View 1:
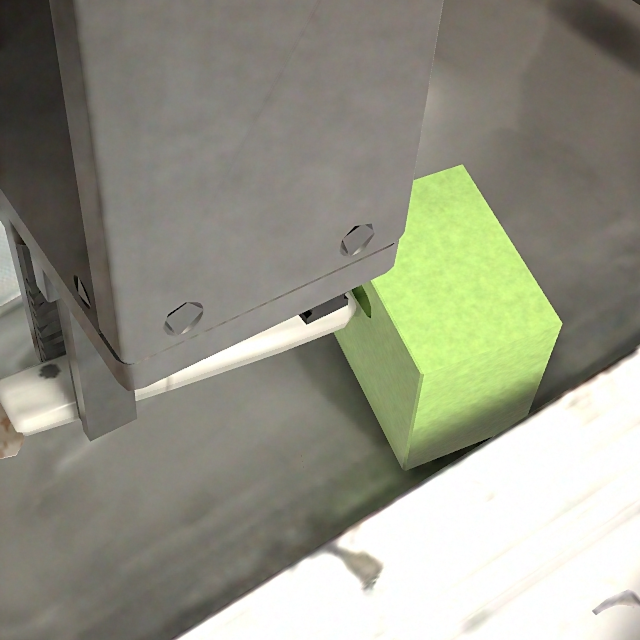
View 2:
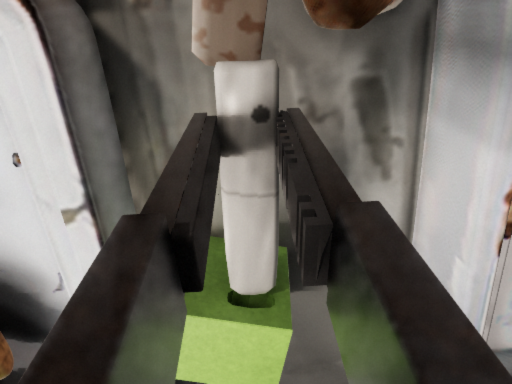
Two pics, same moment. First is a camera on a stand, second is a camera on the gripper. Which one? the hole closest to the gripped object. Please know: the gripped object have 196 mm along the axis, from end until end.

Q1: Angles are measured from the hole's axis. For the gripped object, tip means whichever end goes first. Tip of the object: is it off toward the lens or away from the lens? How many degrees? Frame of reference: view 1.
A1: Away from the lens, 15°
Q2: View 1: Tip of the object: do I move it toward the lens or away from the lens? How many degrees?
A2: Toward the lens, 15°
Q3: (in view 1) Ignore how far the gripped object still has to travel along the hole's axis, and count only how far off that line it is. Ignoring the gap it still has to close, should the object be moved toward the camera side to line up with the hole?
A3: Yes
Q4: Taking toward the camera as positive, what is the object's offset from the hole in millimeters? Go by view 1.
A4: -1.8 mm
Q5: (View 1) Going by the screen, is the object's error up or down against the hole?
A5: The error is down on the screen.
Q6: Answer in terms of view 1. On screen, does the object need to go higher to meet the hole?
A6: Yes
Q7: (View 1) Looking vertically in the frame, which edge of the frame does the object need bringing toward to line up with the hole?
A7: The top edge
